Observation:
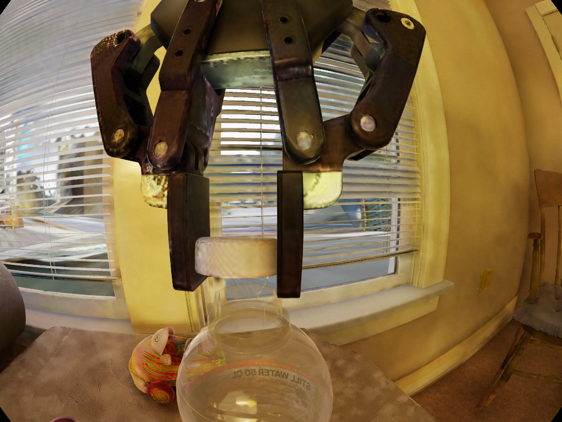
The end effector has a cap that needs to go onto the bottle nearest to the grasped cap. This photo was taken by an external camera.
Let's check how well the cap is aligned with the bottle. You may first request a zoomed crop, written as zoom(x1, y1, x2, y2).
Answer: zoom(180, 210, 320, 350)
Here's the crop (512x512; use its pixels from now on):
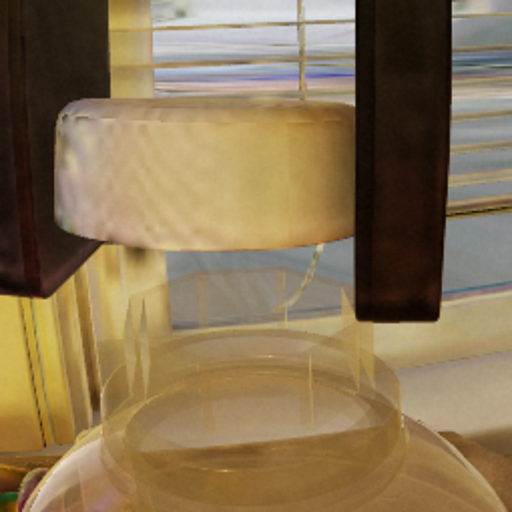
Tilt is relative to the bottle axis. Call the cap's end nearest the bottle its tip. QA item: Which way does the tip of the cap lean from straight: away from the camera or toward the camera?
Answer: The tip leans 8° toward the camera.
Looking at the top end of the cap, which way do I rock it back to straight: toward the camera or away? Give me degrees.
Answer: Toward the camera, 8°
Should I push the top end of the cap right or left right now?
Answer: Left
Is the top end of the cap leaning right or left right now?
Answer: Right
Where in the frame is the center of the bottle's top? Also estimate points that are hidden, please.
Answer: (246, 309)
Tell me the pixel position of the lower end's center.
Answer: (213, 221)
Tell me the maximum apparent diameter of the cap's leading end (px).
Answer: 318 px
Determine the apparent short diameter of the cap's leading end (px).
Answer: 53 px
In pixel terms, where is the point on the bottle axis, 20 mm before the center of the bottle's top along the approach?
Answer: (238, 98)
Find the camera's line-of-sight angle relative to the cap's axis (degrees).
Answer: 81°
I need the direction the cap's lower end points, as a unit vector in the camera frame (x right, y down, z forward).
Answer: [0.00, 1.00, -0.09]
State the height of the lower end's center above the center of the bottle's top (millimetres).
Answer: 8.3 mm
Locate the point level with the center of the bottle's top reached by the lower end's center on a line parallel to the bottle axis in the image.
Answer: (218, 304)
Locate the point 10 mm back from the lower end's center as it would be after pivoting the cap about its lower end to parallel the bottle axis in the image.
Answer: (209, 115)
